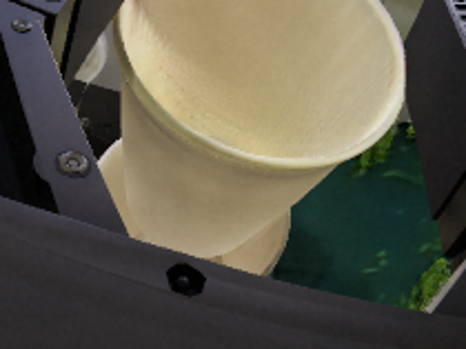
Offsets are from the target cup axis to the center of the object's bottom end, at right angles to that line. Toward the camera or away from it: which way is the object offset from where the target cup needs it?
Away
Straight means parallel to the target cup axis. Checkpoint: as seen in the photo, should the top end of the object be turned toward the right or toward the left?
left
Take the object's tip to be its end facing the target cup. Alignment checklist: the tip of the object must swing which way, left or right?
right
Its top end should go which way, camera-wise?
Toward the camera.
